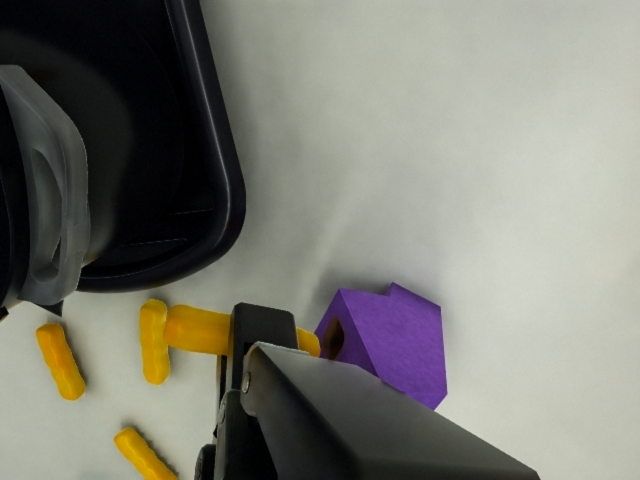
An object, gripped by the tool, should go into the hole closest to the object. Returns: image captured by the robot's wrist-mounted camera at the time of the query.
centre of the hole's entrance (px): [333, 339]
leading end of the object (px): [316, 352]
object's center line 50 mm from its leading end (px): [177, 325]
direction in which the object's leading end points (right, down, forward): [0.91, 0.27, 0.33]
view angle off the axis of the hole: 61°
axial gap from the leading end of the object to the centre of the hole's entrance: 10.3 mm
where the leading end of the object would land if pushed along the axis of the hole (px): [340, 355]
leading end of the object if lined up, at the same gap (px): [309, 336]

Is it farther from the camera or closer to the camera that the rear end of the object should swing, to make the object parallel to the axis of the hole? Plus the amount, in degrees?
closer, 5°

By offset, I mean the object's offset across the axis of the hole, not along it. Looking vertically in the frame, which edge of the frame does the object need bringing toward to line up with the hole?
The top edge

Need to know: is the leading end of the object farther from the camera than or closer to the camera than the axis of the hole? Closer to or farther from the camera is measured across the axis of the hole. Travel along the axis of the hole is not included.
closer
